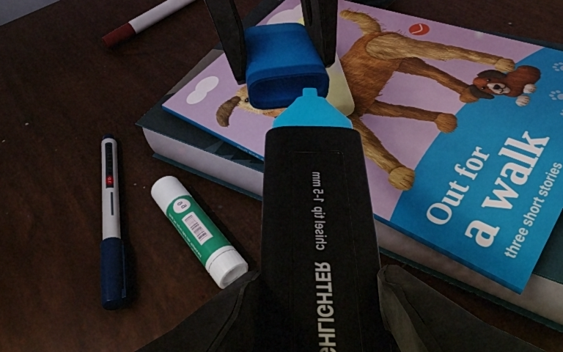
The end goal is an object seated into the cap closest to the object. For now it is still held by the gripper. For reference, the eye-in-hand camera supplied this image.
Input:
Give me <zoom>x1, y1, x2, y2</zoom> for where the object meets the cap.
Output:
<zoom>180, 10, 360, 190</zoom>
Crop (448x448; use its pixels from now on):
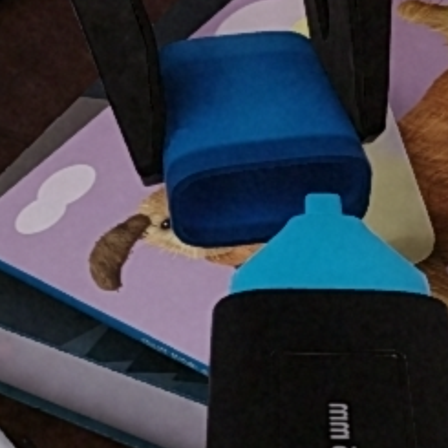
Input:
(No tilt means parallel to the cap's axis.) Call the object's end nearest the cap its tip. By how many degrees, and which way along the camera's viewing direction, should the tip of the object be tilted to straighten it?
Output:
4° toward the camera
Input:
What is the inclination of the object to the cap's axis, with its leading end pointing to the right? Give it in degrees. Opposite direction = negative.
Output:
10
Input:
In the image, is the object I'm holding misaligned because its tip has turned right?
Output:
Yes
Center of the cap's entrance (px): (272, 202)
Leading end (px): (322, 197)
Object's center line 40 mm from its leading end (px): (334, 430)
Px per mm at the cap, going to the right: 7.6
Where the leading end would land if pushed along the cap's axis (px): (320, 191)
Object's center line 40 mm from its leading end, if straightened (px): (403, 432)
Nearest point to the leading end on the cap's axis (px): (273, 208)
